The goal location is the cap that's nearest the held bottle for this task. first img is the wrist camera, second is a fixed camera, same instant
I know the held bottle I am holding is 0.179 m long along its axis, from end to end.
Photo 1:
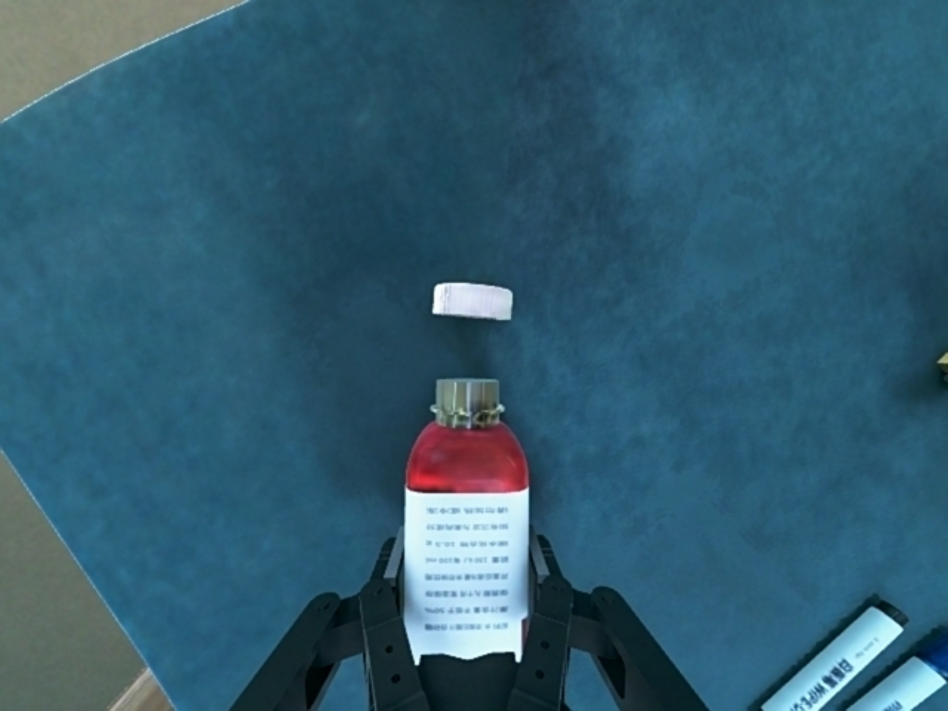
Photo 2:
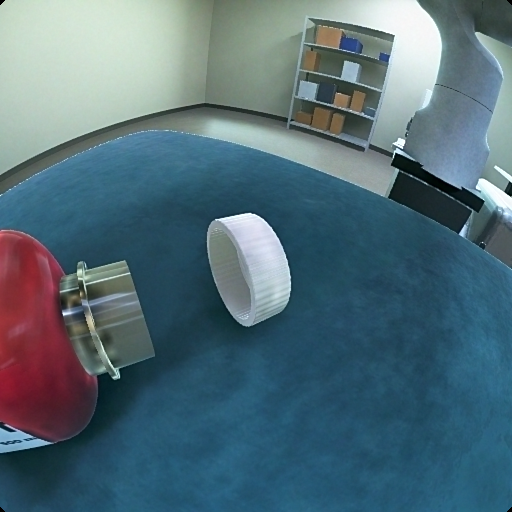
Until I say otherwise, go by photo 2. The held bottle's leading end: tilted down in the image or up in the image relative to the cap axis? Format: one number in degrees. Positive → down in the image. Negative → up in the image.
1.1

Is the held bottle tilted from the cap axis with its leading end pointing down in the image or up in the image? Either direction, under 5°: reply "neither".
neither

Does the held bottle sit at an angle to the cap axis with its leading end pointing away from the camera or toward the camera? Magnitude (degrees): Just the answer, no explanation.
7.6° away

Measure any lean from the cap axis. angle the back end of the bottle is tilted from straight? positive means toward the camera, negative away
+7.6°
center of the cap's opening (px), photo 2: (227, 274)
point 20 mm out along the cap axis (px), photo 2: (173, 292)
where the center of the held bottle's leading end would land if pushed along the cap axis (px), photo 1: (472, 316)
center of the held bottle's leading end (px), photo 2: (137, 308)
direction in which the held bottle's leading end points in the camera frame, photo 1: [0.01, -1.00, 0.02]
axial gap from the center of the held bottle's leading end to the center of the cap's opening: 33.6 mm
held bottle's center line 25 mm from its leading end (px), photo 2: (68, 329)
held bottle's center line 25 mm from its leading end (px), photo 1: (467, 427)
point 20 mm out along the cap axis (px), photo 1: (468, 355)
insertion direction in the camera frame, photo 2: [0.86, -0.27, 0.44]
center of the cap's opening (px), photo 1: (471, 316)
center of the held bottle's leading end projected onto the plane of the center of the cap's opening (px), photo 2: (227, 279)
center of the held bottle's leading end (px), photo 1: (467, 380)

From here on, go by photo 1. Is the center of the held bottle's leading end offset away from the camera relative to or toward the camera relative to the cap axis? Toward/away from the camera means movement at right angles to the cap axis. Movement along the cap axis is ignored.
away

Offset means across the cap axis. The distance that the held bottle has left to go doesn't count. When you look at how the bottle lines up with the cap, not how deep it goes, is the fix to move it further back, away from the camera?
No
